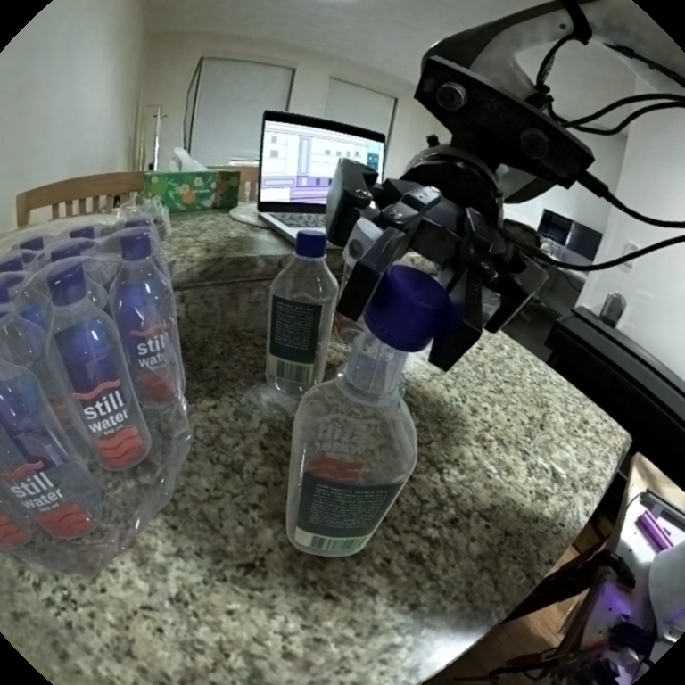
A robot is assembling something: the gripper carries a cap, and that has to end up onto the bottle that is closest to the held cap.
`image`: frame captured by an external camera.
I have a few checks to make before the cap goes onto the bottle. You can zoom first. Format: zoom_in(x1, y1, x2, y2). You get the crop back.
zoom_in(310, 260, 470, 420)
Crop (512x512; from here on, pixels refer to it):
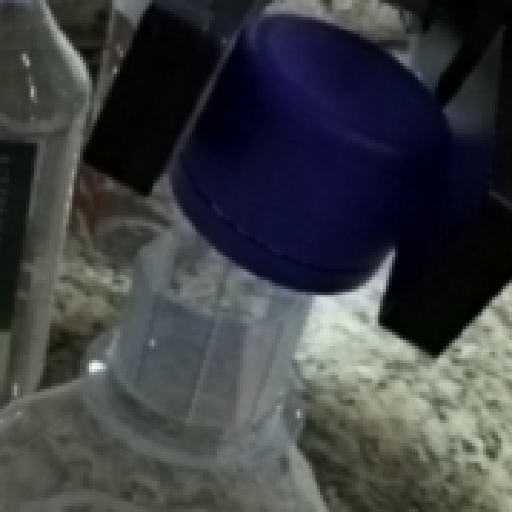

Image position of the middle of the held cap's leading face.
(277, 207)

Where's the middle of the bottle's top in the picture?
(226, 273)

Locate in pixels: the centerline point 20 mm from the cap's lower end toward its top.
(352, 80)

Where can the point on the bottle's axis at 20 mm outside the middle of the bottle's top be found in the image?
(263, 137)

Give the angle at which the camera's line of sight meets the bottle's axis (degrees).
59 deg

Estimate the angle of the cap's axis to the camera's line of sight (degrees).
57 deg

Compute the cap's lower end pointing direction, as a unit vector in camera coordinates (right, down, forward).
[-0.33, 0.68, 0.65]

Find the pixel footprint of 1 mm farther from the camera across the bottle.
3.9

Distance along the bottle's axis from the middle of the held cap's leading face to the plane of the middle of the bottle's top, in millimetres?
12.2 mm

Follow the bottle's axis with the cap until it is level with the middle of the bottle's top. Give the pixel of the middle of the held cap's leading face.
(252, 289)

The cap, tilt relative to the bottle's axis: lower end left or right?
Left

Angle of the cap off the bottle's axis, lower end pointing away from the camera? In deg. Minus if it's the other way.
8

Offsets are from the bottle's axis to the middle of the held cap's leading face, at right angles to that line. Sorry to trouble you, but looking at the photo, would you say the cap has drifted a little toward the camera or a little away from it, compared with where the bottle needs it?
toward

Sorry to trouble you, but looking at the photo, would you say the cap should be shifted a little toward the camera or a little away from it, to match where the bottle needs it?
away
